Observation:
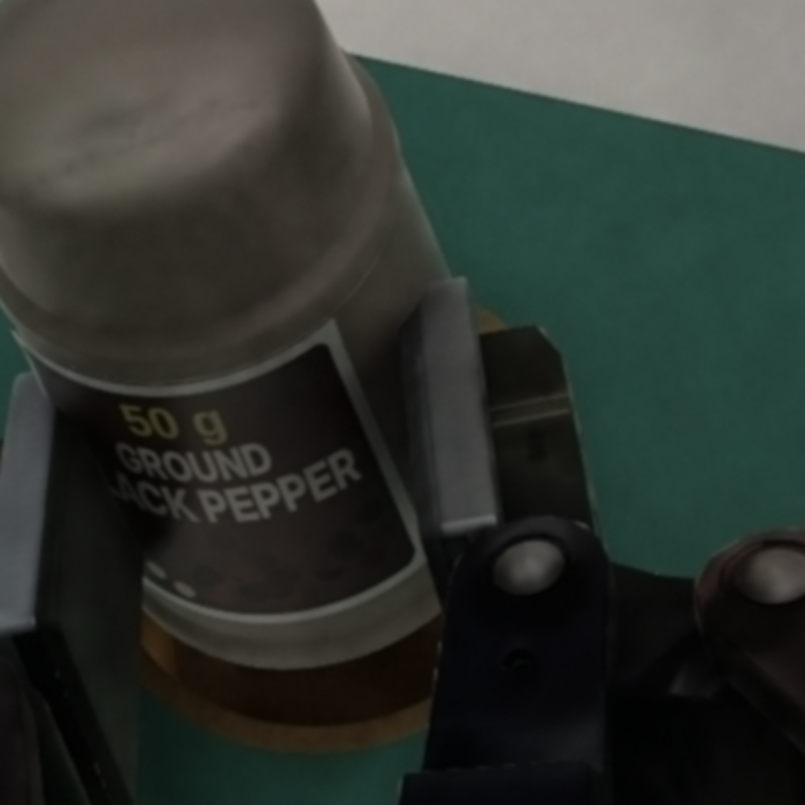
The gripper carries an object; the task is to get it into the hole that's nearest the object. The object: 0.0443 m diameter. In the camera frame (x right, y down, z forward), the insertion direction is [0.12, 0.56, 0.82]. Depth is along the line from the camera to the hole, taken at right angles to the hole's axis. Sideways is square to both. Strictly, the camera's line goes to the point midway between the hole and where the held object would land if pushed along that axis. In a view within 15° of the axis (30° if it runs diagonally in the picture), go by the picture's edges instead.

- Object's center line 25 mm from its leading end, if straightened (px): [271, 371]
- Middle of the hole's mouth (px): [326, 494]
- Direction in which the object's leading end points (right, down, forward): [0.18, 0.66, 0.73]
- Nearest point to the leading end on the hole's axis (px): [316, 469]
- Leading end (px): [311, 471]
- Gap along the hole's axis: 7 mm

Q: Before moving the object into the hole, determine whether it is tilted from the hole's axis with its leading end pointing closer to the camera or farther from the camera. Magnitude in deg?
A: 9° closer

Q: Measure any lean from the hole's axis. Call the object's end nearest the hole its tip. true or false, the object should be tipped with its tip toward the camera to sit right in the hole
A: false
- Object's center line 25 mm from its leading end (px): [256, 340]
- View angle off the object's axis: 32°
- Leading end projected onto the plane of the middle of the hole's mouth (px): [321, 495]
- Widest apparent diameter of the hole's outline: 463 px
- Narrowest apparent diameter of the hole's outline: 429 px

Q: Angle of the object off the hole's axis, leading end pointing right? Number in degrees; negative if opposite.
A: 1
